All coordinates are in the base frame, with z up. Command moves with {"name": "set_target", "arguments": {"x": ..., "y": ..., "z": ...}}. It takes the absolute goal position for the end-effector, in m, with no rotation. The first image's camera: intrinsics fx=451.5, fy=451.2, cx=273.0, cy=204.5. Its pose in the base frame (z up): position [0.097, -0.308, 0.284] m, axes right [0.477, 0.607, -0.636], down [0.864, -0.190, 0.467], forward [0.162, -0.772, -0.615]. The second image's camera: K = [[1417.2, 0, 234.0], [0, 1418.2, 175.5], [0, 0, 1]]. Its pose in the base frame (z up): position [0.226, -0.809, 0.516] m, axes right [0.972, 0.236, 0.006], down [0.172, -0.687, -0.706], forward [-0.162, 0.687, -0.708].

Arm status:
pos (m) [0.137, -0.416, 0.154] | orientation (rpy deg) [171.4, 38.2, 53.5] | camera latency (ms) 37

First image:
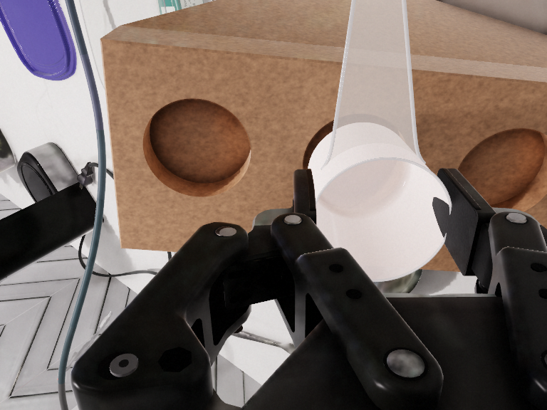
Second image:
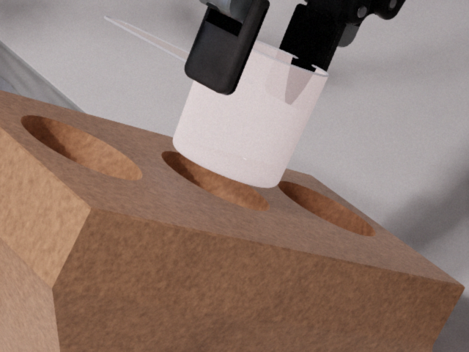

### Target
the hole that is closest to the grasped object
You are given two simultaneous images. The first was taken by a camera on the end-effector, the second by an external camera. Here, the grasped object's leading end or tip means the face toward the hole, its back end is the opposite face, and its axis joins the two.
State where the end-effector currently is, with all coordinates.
[0.137, -0.416, 0.154]
